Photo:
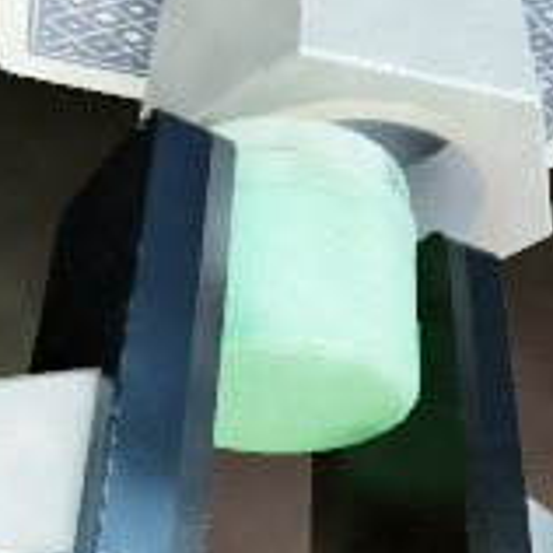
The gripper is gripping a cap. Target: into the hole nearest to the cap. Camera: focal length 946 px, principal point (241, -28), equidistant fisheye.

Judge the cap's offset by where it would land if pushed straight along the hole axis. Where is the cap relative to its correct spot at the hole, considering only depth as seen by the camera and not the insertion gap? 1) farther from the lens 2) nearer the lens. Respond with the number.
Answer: 2
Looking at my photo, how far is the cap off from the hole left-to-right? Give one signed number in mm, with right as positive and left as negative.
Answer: -7 mm
